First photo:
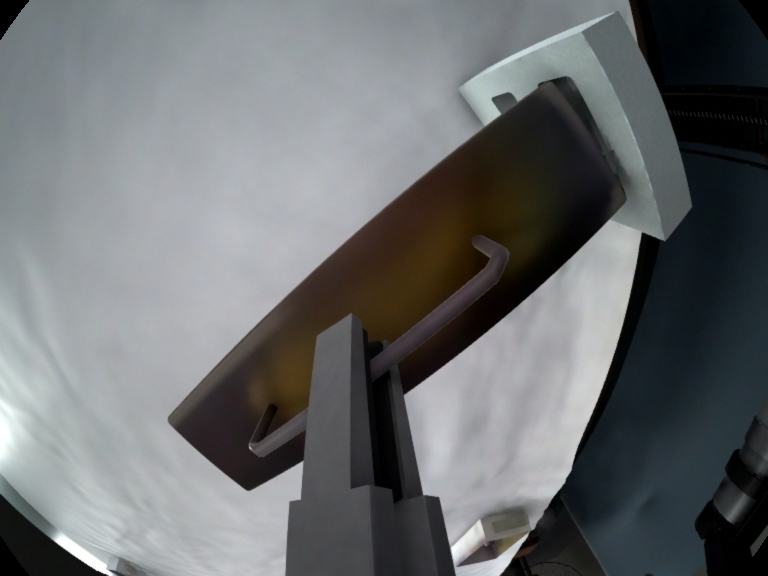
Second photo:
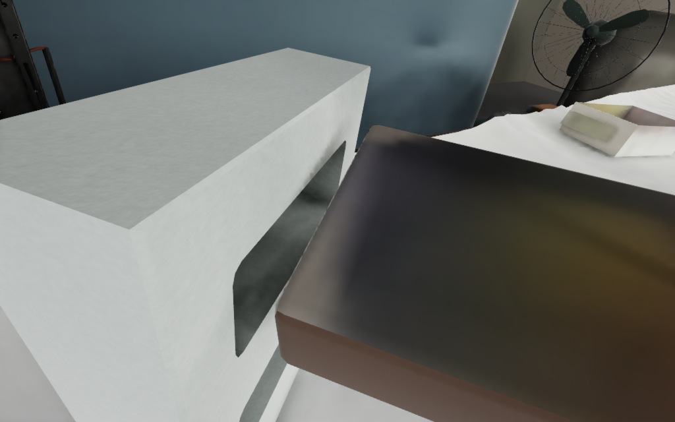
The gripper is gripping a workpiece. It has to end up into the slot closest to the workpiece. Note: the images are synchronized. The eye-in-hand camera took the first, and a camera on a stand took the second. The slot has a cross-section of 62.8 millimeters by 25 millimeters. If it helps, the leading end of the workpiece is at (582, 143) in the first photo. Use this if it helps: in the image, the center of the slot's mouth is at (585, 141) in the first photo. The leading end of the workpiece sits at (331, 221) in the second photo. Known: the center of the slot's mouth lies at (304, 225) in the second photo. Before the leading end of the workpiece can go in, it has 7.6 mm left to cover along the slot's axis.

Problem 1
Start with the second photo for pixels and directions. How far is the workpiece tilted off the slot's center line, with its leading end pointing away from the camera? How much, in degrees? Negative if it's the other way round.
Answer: +1

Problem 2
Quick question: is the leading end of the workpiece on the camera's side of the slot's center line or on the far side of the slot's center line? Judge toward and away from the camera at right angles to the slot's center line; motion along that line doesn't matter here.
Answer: Camera's side

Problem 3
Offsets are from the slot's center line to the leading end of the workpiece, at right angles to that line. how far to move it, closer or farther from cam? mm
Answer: farther, 6.8 mm

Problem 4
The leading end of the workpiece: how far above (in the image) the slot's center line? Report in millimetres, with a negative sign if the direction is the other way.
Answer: +2.9

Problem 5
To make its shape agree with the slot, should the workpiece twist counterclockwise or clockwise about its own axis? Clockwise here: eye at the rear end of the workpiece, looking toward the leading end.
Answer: Clockwise

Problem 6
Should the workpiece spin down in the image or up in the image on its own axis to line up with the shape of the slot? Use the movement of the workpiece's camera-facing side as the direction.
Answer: Up

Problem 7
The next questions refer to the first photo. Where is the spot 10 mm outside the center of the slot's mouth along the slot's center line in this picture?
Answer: (572, 152)

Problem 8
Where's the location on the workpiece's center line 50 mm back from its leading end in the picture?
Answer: (501, 213)

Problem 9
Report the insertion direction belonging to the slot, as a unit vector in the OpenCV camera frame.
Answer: [0.76, -0.63, -0.17]

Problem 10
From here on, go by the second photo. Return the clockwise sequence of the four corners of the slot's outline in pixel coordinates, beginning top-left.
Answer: (347, 137), (335, 205), (235, 363), (232, 272)

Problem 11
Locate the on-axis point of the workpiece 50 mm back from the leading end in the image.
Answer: (569, 292)

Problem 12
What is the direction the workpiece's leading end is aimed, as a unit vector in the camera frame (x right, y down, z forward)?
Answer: [-0.94, -0.28, 0.19]

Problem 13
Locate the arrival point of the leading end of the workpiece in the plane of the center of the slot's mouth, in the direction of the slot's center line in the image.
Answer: (300, 211)

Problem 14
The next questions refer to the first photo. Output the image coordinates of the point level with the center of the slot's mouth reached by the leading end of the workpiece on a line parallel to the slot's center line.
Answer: (592, 134)

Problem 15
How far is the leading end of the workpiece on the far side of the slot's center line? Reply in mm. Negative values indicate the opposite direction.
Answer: -7.4

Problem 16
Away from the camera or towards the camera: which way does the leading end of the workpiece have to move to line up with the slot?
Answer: Away
